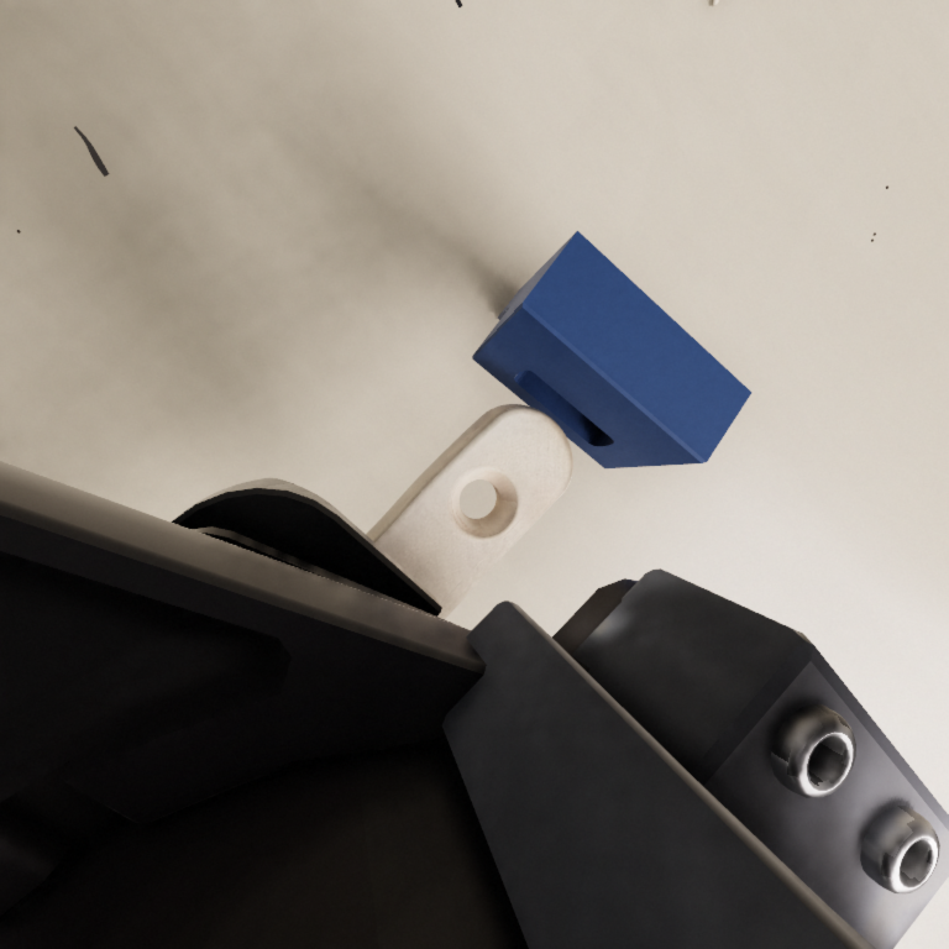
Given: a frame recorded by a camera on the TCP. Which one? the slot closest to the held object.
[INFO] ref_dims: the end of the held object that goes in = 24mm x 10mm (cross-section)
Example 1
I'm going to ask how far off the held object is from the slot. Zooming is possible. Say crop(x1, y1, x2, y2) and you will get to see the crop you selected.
crop(370, 350, 670, 650)
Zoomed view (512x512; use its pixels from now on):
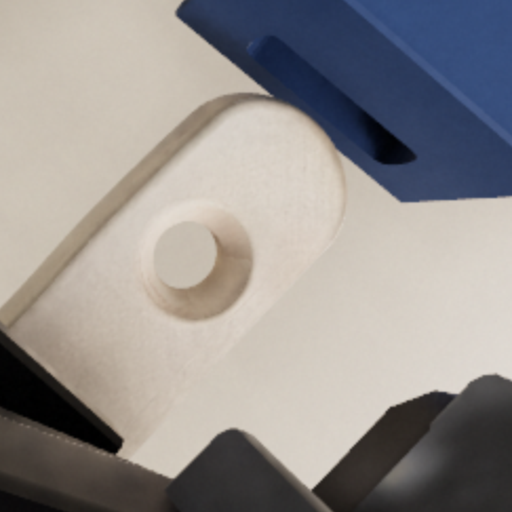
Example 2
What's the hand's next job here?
Swing the held object's tail end 9° right, pivoting on its leading end. Turn it 8° counterclockwise, as seen from its tail end. Move the held object 2.2 mm to the near side. Then guide it straight in.
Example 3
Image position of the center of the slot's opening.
(329, 103)
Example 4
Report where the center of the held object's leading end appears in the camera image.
(312, 126)
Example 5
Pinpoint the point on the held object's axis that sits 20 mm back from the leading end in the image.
(203, 236)
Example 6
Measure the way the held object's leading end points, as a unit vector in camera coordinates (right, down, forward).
[0.70, -0.70, 0.11]
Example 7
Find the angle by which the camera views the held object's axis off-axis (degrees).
73°
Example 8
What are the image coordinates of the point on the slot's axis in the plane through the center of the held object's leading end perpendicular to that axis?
(316, 122)
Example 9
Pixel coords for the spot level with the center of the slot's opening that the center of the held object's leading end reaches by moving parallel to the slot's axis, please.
(326, 107)
